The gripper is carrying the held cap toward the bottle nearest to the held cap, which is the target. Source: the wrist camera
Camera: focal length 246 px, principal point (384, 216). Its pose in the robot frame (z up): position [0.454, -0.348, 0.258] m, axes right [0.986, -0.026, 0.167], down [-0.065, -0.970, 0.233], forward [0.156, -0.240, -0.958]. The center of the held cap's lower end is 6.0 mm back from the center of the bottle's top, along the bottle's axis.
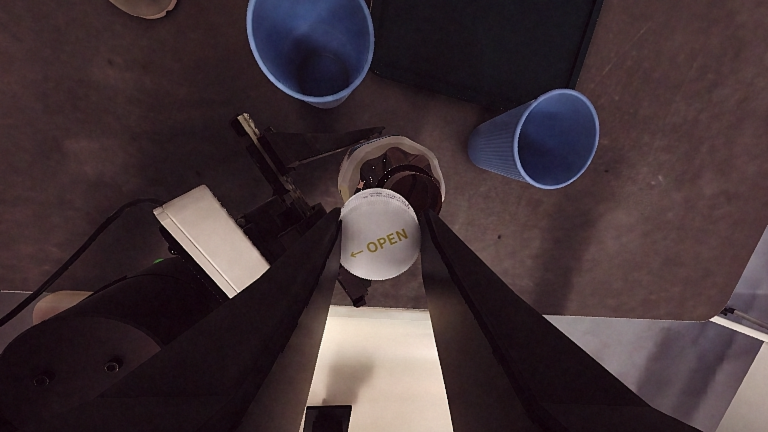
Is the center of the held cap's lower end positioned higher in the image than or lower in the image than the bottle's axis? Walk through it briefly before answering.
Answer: Leading end at (377, 225), bottle at (414, 203)
Gap along the axis ≈ 6.0 mm
Pushed straight on, it lands at (375, 221)
Its miss has a component of 16.8 px down in the image
Scale that way ≈ 2.37 px/mm
Offset = 16.8 / 2.37 = 7.1 mm
Answer: Lower
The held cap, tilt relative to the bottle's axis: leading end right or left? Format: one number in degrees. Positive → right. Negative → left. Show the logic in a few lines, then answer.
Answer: Leading end at (377, 225)
10 mm back along its center line: (377, 237)
If it were straight, that would be at (381, 233)
The difference has a component of 3.7 px left
At about 2.85 px/mm, that's 3.7 / 2.85 = 1.3 mm
Its tail end leans asin(1.3 / 10) = 7° that way, so its leading end points right
Answer: 7
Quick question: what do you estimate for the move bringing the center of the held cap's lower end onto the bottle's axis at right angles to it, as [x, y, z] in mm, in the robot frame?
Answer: [16.7, 6.6, 0.0]
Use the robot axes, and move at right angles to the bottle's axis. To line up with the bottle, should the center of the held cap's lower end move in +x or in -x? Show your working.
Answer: Move right ≈ 16.5 mm, along [1.00, -0.03, 0.00]
Move down in the image ≈ -7.1 mm, along [-0.03, -1.00, 0.00]
x: 16.5 × 1.0 + -7.1 × -0.03 = 16.7 mm
Answer: +x
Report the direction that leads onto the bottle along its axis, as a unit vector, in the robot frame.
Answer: [0.00, 0.00, -1.00]
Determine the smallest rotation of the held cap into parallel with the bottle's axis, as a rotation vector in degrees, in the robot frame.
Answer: [-7, 8, 0]
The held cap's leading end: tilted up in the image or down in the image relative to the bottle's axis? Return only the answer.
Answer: Up
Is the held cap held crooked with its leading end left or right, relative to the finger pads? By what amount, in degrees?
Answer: Left, 1°
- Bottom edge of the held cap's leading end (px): (377, 259)
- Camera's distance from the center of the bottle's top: 10.3 cm
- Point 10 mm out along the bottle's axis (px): (422, 208)
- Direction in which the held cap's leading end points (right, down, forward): [-0.03, -0.36, 0.93]
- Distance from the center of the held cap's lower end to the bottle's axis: 17.9 mm
